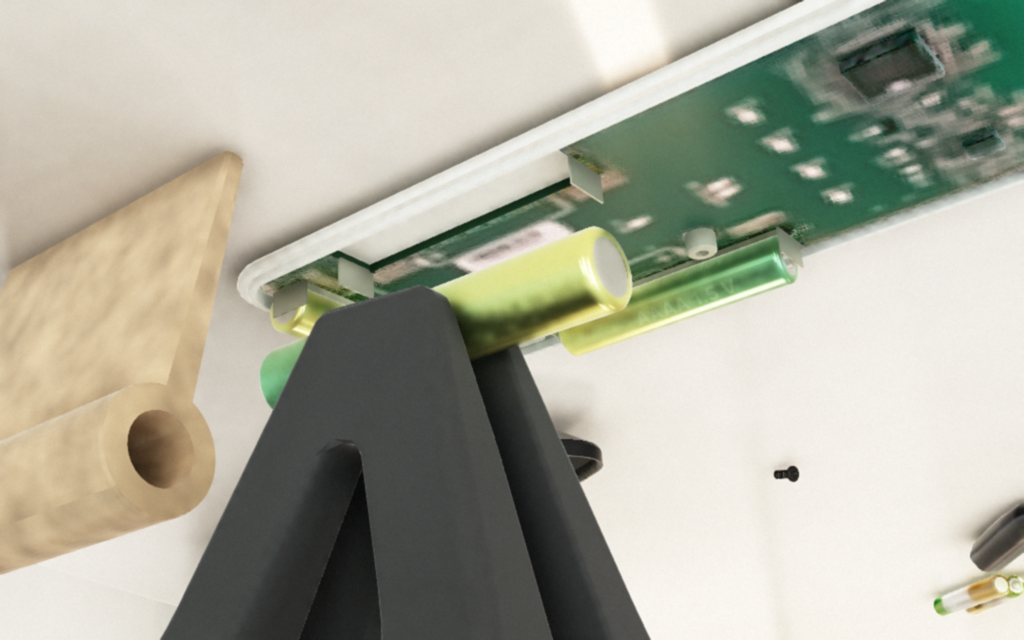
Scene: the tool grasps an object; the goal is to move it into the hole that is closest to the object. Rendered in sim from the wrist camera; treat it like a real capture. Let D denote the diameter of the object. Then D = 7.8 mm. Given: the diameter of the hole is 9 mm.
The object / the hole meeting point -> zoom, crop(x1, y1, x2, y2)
crop(80, 270, 400, 590)
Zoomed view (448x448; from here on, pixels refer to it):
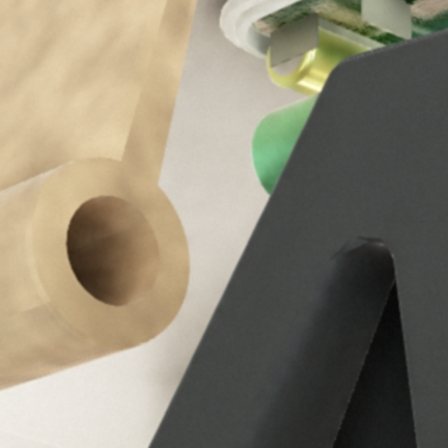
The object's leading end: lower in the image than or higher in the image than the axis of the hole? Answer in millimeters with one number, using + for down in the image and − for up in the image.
-1.7
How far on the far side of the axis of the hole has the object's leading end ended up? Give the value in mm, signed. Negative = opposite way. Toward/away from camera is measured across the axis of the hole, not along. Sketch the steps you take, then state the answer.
Leading end at (278, 163), hole at (114, 250)
Gap along the axis ≈ 17.6 mm
Pushed straight in, it lands at (127, 222)
Its miss has a component of 22.3 px away from the camera
Scale that way ≈ 9.83 px/mm
Offset = 22.3 / 9.83 = 2.3 mm
Answer: 2.3
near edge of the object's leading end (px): (243, 176)
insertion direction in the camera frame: [-0.79, 0.30, 0.53]
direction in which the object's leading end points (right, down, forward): [-0.80, 0.28, 0.53]
